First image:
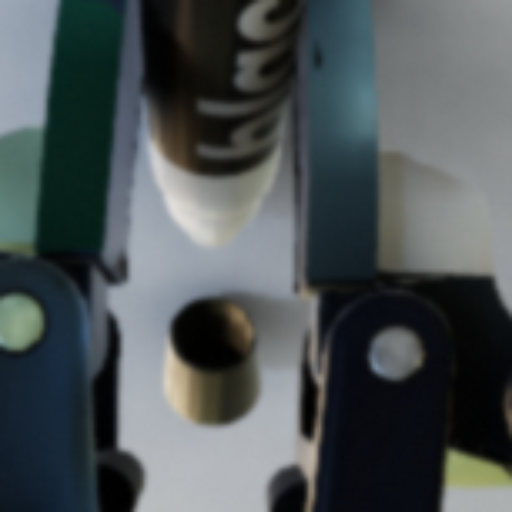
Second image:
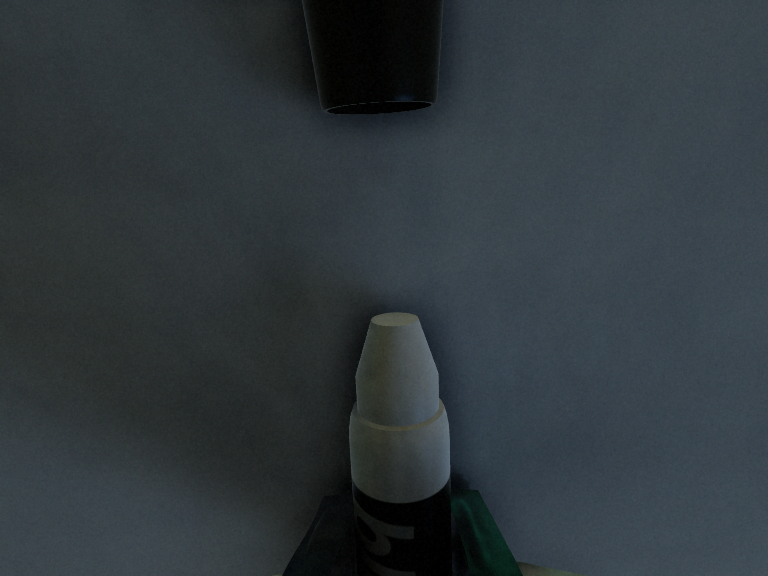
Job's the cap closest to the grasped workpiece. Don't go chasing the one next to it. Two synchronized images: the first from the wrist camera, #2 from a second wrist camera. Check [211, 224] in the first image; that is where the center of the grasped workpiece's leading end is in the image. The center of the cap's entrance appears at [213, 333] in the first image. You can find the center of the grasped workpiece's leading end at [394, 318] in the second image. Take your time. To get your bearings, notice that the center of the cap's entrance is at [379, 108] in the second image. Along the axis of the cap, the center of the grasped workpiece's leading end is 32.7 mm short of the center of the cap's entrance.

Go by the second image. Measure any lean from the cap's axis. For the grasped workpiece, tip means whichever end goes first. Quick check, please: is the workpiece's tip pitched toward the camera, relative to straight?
No

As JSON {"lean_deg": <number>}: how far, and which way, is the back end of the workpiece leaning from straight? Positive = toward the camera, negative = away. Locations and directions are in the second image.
{"lean_deg": 5}
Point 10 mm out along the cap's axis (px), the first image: [213, 307]
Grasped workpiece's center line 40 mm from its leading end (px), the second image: [402, 521]
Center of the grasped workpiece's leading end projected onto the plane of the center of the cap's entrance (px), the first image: [211, 323]
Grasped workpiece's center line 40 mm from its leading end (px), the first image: [217, 62]

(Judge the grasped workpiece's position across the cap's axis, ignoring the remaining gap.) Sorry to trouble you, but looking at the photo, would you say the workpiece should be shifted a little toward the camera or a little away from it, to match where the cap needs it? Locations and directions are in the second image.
toward

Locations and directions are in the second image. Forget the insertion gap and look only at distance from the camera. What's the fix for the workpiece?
Move it toward the camera.
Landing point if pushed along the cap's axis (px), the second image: [382, 109]

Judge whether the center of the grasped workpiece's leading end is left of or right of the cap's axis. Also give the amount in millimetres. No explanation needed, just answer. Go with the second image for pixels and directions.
Right, 0.5 mm

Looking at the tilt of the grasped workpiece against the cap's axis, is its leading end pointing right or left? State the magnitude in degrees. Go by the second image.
Right, 1°

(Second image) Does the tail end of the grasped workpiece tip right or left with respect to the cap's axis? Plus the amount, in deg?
Left, 1°

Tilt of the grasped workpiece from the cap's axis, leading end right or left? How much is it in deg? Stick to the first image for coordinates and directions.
Left, 1°
